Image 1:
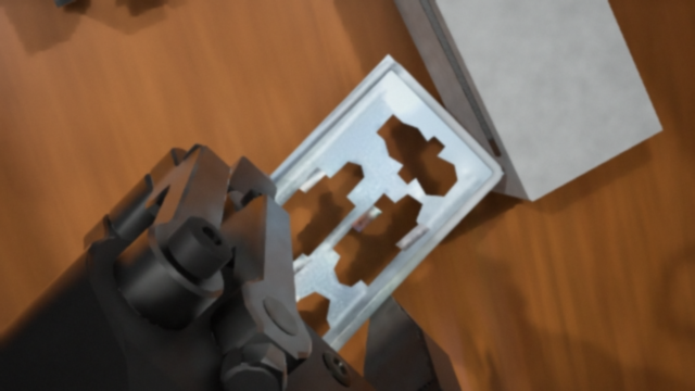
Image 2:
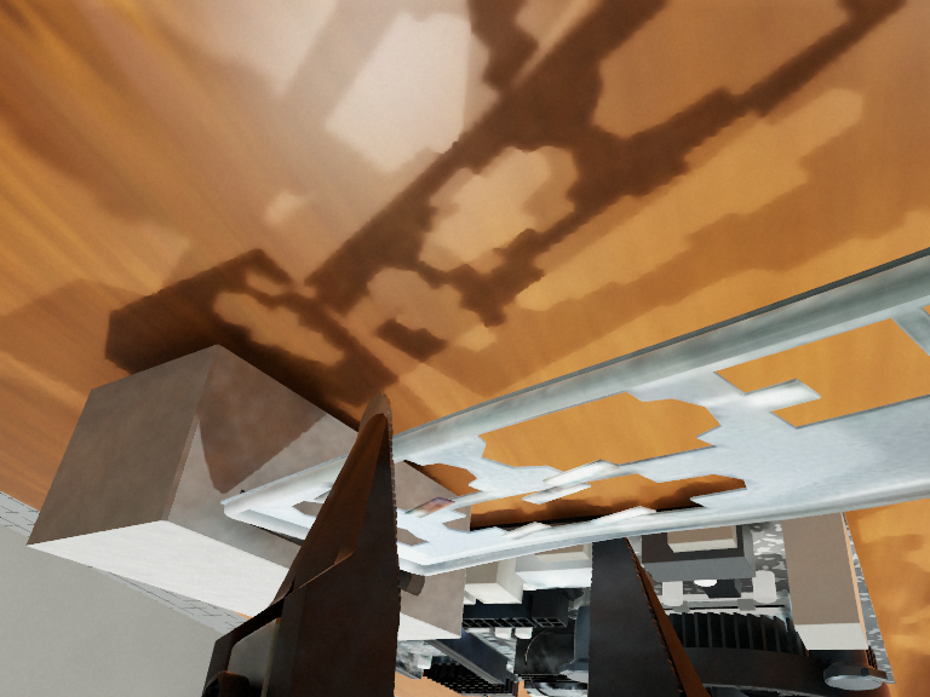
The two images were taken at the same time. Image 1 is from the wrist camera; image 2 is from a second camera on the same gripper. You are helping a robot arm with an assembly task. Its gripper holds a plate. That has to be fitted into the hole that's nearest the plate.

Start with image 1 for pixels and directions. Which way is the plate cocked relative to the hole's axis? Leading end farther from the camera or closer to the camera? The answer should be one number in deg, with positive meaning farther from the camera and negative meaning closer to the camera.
3
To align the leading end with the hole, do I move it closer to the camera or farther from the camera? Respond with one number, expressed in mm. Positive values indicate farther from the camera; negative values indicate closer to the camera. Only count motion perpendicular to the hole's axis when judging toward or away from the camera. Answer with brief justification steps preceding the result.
Image 1: leading end at (450, 113), hole at (453, 61)
Image 2: leading end at (330, 543), hole at (343, 550)
Let g be the gap along the axis, d the offset away from image 1's camera, and s the offset downward in image 1
s ≈ 13.2 mm
In image 1 it looks 7.3 mm out along the axis: 0.95 g + 0.31 d - 0.01 s = 7.3
In image 2 it looks -1.8 mm across the axis (down is positive): -0.96 d - 0.3 s = -1.8
Solving: g = 8.6 mm, d = -2.2 mm
Final answer: 2.2
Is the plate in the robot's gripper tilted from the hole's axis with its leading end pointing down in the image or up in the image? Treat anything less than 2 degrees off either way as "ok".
Up
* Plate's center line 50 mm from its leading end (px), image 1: (333, 235)
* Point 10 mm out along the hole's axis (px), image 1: (424, 76)
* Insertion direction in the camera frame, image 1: [0.88, -0.47, 0.07]
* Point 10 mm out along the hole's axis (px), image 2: (376, 546)
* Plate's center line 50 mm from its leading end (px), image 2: (483, 506)
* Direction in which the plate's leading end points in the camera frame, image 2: [-0.63, 0.31, 0.71]
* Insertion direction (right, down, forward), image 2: [-0.84, 0.24, 0.49]
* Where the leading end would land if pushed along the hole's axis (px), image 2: (301, 547)
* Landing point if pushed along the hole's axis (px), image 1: (475, 99)
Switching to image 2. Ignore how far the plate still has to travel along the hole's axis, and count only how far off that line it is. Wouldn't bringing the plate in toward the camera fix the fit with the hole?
No
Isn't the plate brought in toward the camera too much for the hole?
Yes
